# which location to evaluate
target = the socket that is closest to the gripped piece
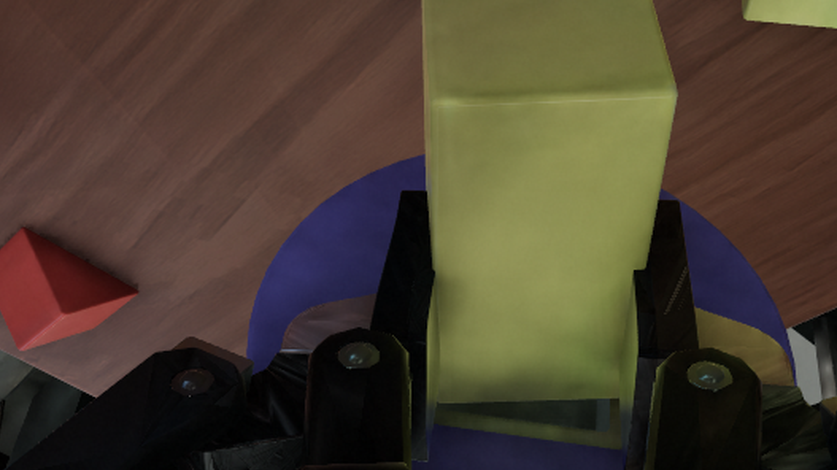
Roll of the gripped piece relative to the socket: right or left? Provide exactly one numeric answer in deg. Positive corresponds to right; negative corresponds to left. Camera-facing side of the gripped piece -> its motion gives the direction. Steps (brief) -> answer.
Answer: Across its leading end, its midline runs from [431, 331] to [609, 324]
Matched to the socket, that would run from [431, 321] to [610, 335]
So it's rolled about 9° right
Answer: 9

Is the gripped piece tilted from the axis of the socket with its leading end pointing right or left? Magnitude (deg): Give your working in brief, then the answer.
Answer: Leading end at [520, 328]
50 mm back along its center line: [536, 83]
If it were straight, that would be at [566, 99]
The difference has a component of 31.9 px left
At about 7.98 px/mm, that's 31.9 / 7.98 = 4.0 mm
Its back end leans asin(4.0 / 50) = 5° that way, so its leading end points right
Answer: right, 5 deg

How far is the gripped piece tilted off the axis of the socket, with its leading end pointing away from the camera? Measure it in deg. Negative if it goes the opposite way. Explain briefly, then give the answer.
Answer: If it were straight, the gripped piece would be seen about 36° from end-on
It's seen about 38° from end-on
Its back end leans 38 - 36 = 2° away from the camera, so its leading end points towards the camera
Answer: -2

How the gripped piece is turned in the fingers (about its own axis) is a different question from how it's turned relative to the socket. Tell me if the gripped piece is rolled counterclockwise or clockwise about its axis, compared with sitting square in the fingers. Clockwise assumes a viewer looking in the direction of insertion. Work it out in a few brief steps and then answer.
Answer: Across its leading end, its midline runs from [431, 331] to [609, 324]
Square in the fingers, that would run from [431, 322] to [610, 334]
So it's rolled about 8° counterclockwise
Answer: counterclockwise

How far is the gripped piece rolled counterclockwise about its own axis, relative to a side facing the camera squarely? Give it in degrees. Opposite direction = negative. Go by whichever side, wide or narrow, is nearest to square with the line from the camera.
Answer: 8
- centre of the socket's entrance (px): [520, 340]
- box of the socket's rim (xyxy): [419, 257, 612, 432]
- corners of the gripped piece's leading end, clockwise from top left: [427, 263], [596, 256], [623, 400], [435, 407]
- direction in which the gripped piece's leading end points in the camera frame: [0.05, 0.66, 0.75]
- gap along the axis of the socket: 3.4 mm
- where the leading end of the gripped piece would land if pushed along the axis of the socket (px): [517, 340]
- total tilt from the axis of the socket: 5 deg
